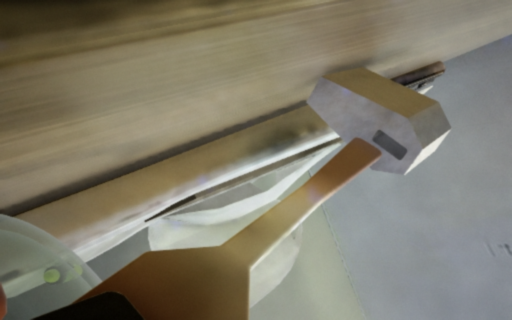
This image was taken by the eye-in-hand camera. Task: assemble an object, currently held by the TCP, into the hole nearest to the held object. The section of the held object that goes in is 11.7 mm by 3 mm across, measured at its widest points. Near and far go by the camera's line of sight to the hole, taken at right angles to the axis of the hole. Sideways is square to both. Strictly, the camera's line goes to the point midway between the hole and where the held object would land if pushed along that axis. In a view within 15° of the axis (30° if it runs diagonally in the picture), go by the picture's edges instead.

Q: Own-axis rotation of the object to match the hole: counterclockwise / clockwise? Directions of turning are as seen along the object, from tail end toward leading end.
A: clockwise
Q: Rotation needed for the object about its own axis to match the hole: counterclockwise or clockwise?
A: clockwise
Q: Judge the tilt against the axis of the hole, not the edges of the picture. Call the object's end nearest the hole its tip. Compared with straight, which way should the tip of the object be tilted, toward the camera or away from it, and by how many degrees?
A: Toward the camera, 3°
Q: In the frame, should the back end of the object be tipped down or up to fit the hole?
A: up
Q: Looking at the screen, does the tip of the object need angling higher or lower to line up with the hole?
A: Lower
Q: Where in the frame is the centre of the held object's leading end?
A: (368, 146)
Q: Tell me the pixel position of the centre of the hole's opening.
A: (389, 144)
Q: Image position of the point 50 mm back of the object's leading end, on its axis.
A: (322, 185)
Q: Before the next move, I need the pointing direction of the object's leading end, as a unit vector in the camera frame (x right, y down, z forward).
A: [0.44, -0.25, 0.86]
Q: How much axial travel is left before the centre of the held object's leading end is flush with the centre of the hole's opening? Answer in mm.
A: 18.4 mm
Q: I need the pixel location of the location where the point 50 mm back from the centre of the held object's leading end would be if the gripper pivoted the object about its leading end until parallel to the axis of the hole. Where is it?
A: (308, 180)
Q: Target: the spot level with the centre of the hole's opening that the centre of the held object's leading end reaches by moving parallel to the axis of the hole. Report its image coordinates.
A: (385, 137)
